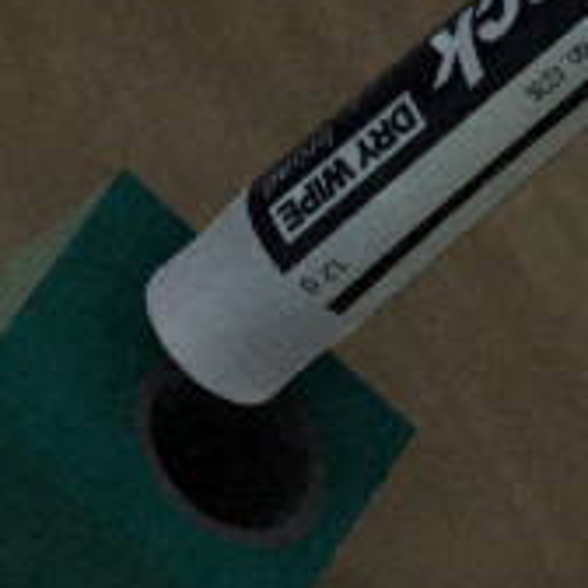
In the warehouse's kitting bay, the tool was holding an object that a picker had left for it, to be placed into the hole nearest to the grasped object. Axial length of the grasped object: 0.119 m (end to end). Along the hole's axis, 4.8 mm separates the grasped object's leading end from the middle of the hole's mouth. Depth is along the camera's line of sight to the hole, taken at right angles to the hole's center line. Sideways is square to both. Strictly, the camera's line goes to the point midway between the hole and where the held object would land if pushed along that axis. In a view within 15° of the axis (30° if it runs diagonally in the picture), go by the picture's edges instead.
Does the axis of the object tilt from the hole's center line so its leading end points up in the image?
No
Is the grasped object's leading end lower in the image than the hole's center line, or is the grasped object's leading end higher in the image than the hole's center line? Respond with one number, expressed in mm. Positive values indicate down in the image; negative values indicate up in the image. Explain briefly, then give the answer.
Leading end at [209, 337], hole at [230, 447]
Gap along the axis ≈ 4.8 mm
Pushed straight in, it lands at [187, 354]
Its miss has a component of 100.3 px up in the image
Scale that way ≈ 9.14 px/mm
Offset = 100.3 / 9.14 = 11.0 mm
Answer: -11.0
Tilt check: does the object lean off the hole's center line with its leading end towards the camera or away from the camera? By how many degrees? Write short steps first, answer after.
If it were straight, the object would be seen about 40° from end-on
It's seen about 57° from end-on
Its tail end leans 57 - 40 = 17° away from the camera, so its leading end points towards the camera
Answer: 17° towards
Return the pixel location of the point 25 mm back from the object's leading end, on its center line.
[359, 208]
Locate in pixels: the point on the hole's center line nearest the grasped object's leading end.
[252, 431]
